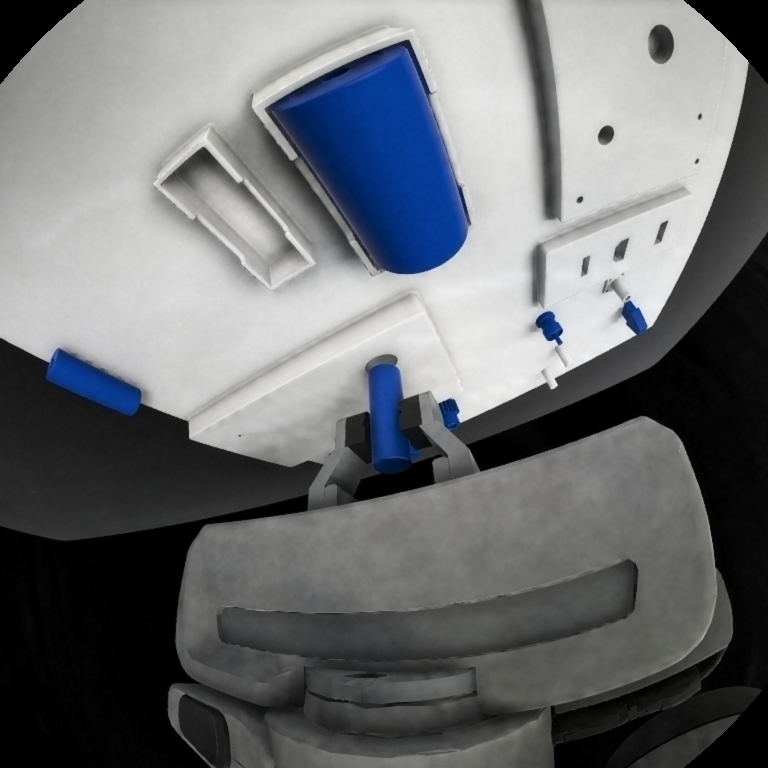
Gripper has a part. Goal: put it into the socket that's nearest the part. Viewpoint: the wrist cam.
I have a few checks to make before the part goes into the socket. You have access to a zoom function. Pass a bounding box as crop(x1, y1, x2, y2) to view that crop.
crop(300, 270, 480, 450)
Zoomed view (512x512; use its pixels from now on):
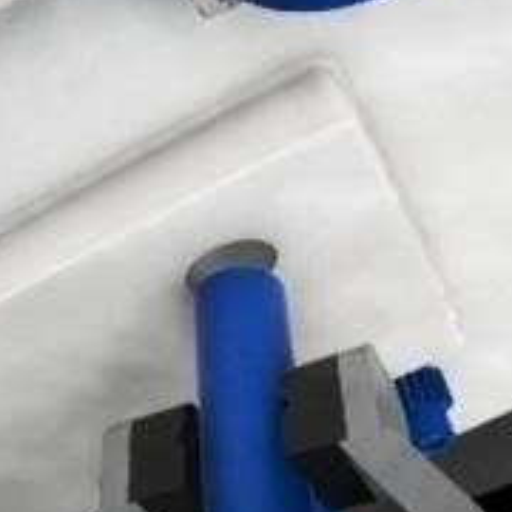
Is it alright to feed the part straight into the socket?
No. Swing the part's back end 11° to the right and 12° away from the viewer, pivoting on its leading end. Then push it straight in.
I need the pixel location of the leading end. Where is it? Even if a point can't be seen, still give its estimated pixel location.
(238, 296)
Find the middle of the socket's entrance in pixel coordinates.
(231, 269)
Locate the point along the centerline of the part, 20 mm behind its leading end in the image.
(247, 392)
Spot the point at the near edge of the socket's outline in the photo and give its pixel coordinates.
(223, 245)
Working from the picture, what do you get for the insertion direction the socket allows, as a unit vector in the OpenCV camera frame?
[-0.29, -0.84, 0.46]
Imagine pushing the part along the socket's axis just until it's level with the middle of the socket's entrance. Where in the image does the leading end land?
(229, 269)
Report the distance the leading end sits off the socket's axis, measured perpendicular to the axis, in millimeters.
0.6
